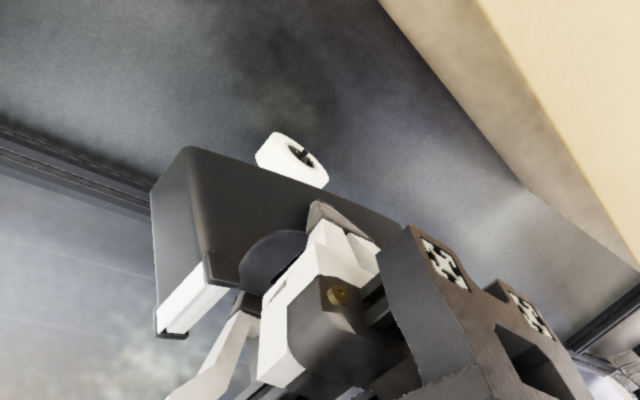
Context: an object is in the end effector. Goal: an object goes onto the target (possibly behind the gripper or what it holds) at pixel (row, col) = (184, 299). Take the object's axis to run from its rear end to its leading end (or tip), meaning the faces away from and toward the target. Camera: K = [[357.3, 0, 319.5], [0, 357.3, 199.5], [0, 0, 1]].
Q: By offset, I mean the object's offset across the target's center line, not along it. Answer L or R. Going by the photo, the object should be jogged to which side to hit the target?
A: R
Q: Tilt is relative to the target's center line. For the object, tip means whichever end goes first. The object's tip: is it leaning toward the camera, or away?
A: toward
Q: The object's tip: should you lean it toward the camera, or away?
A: away
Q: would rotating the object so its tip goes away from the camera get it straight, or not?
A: yes
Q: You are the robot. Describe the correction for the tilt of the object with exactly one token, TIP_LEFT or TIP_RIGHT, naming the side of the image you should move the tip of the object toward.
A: TIP_RIGHT
